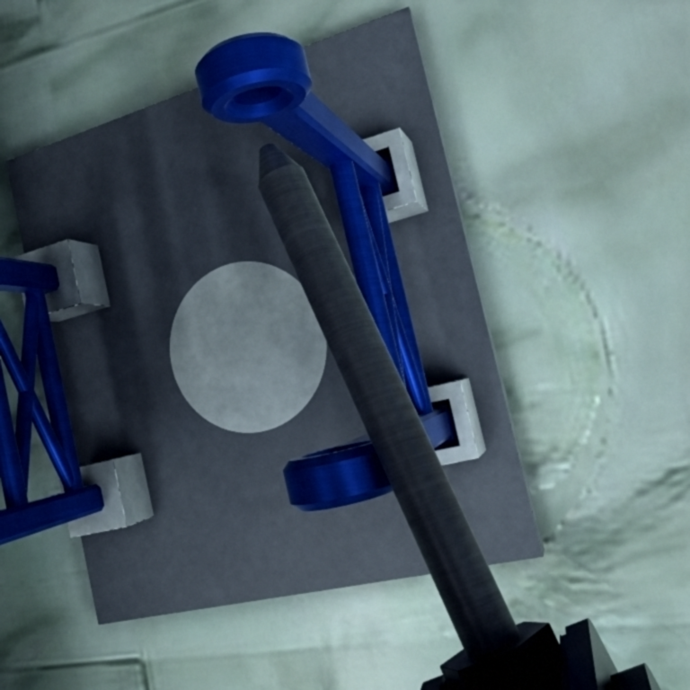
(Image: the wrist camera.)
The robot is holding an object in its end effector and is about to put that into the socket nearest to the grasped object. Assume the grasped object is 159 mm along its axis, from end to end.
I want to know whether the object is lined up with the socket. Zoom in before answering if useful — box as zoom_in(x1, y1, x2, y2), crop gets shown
zoom_in(140, 10, 410, 280)
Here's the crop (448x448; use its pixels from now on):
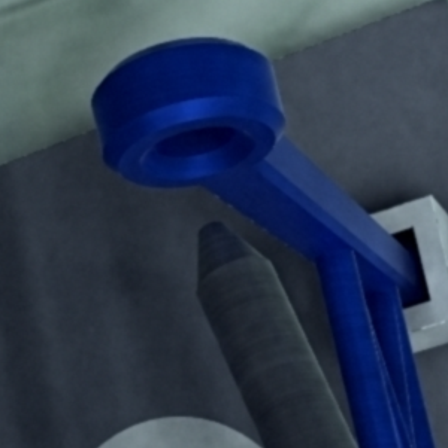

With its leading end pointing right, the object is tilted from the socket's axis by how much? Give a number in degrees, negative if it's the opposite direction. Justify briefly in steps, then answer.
Leading end at (210, 228)
30 mm back along its center line: (289, 401)
If it were straight, that would be at (254, 422)
The difference has a component of 38.4 px right
At about 6.91 px/mm, that's 38.4 / 6.91 = 5.6 mm
Its rear end leans asin(5.6 / 30) = 11° that way, so its leading end points left
=> -11

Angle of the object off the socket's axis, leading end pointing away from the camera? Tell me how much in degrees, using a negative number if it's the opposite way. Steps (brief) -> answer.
If it were straight, the object would be seen about 70° from end-on
It's seen about 61° from end-on
Its rear end leans 70 - 61 = 9° closer to the camera, so its leading end points farther from the camera
=> 9

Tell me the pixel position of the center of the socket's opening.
(197, 154)

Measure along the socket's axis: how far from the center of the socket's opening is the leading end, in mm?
12.2 mm

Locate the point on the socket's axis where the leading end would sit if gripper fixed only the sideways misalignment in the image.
(215, 231)

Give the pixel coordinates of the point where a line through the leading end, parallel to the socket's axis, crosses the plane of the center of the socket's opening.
(192, 150)

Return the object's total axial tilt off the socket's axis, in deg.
14 degrees
